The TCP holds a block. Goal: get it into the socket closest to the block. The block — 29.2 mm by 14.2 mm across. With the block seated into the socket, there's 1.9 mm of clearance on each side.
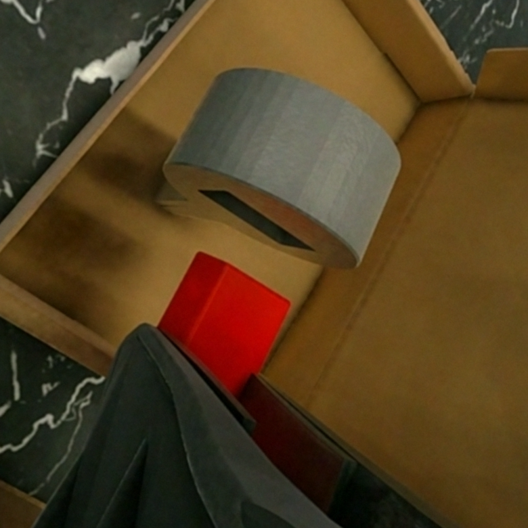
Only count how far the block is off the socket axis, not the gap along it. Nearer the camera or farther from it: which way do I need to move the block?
Nearer the camera.
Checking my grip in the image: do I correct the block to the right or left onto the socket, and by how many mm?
Left, 4.3 mm
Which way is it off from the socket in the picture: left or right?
Right
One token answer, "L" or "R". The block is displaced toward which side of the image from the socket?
R
